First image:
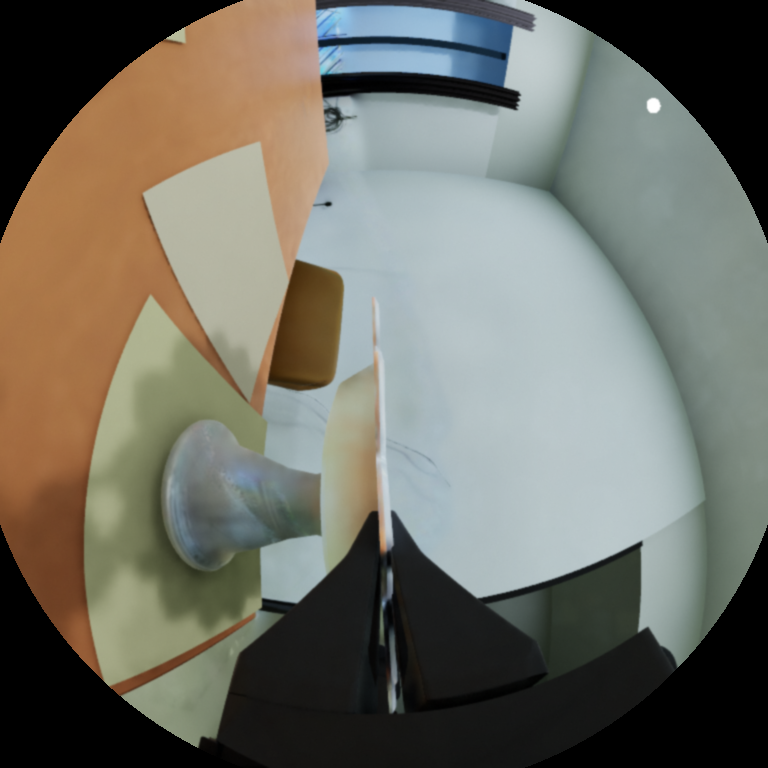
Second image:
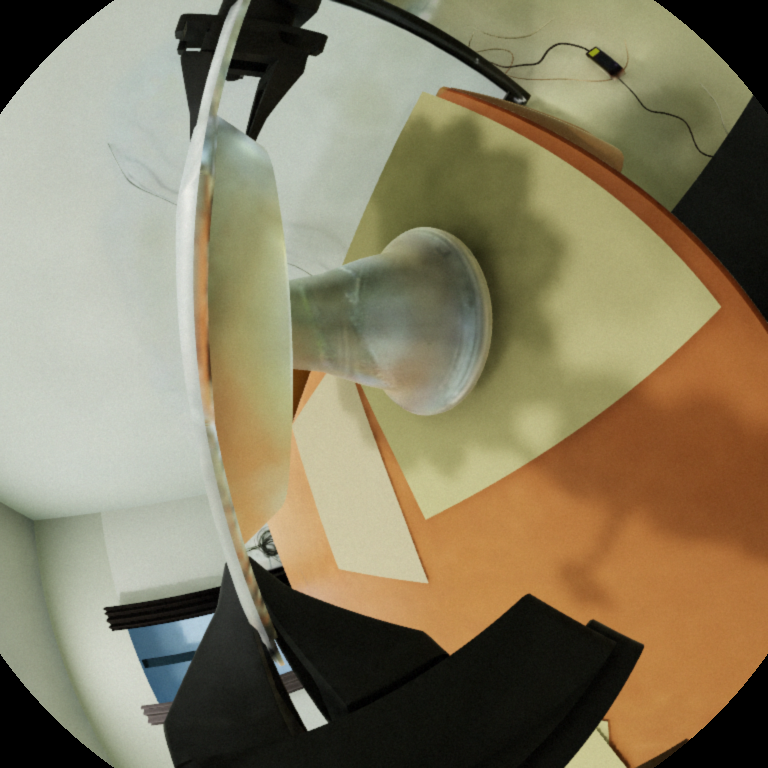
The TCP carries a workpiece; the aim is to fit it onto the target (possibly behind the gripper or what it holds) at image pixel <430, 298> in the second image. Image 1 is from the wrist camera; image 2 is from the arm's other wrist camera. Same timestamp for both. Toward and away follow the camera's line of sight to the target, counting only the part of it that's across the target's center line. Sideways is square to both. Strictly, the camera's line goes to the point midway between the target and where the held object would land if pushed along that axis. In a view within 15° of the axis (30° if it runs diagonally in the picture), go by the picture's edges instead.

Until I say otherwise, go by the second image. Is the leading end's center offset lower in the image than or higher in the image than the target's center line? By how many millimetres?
Lower, 17.6 mm

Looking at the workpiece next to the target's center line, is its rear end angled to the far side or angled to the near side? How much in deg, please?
Far side, 1.0°

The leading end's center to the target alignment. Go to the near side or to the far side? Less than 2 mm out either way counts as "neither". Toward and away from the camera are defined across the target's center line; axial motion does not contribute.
neither
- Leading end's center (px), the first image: (209, 495)
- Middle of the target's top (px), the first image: (205, 508)
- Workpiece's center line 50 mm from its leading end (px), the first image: (256, 501)
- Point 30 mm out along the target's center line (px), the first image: (231, 512)
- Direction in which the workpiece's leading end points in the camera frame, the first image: [-1.00, 0.03, -0.04]
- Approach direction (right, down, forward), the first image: [-1.00, 0.03, -0.02]
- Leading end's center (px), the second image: (418, 321)
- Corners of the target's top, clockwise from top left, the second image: (422, 90), (722, 307), (425, 520), (324, 307)
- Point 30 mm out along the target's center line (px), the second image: (399, 297)
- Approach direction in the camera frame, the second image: [0.82, -0.13, 0.55]
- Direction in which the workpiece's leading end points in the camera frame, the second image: [0.83, -0.12, 0.54]
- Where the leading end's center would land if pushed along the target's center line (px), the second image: (430, 321)
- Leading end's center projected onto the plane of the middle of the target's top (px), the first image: (200, 494)

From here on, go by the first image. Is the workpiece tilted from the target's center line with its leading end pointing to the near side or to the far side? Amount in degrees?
Near side, 1.0°

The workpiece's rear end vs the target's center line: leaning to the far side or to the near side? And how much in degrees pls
Far side, 1.0°
